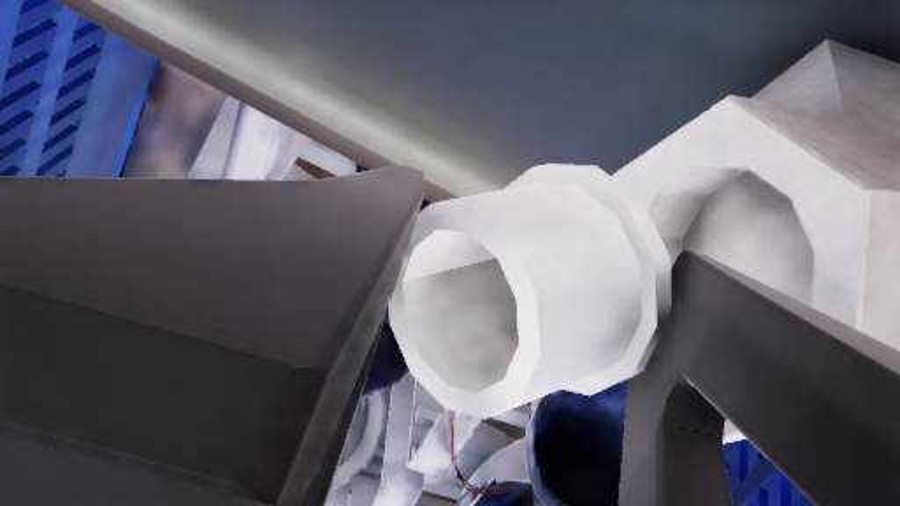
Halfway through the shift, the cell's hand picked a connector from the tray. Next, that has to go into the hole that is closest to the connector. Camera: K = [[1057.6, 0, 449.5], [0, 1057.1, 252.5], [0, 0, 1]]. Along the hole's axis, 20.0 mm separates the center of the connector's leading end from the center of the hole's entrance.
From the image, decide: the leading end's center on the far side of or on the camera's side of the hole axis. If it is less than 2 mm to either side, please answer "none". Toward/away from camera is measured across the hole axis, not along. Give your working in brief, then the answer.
Leading end at (576, 276), hole at (714, 273)
Gap along the axis ≈ 20.0 mm
Pushed straight in, it lands at (691, 273)
Its miss has a component of 22.9 px away from the camera
Scale that way ≈ 7.37 px/mm
Offset = 22.9 / 7.37 = 3.1 mm
=> Far side

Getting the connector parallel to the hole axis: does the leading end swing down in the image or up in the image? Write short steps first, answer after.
Leading end at (576, 276)
10 mm back along its center line: (510, 295)
If it were straight, that would be at (508, 278)
The difference has a component of 17.2 px down in the image
At about 10.33 px/mm, that's 17.2 / 10.33 = 1.7 mm
Its tail end leans asin(1.7 / 10) = 10° that way, so its leading end points up in the image
=> Down

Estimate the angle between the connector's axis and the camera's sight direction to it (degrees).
41°

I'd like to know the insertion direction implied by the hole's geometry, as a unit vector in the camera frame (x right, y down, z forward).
[0.75, -0.01, 0.67]
